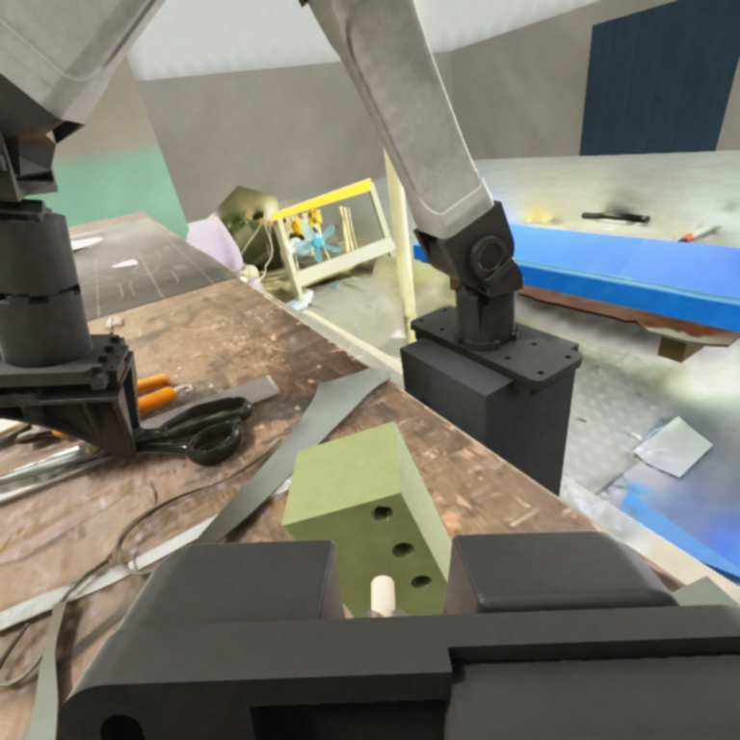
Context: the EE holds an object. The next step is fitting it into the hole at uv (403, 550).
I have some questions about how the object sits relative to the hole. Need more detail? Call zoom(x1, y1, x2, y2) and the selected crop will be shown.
zoom(300, 510, 450, 660)
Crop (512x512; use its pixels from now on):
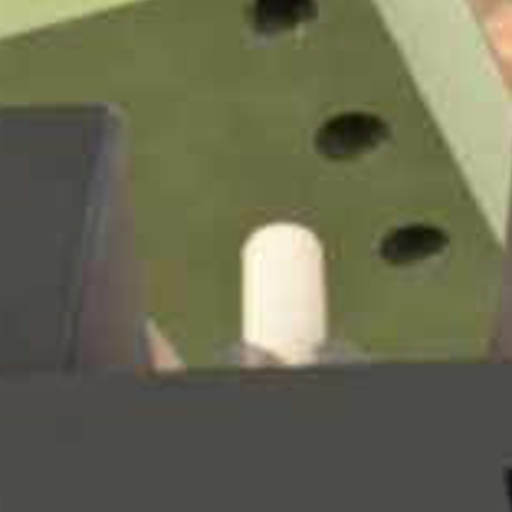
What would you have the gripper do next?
Swing the object's rear end 13 degrees toward the viewer, pivoting on its leading end. Move the object 8 mm to the right and 5 mm away from the viewer. Then slide it straight in.
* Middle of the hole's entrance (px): (353,138)
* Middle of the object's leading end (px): (282,233)
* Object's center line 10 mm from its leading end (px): (284,337)
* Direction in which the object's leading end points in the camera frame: [0.00, -0.69, 0.73]
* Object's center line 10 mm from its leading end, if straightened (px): (285,327)
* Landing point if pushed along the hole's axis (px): (279,111)
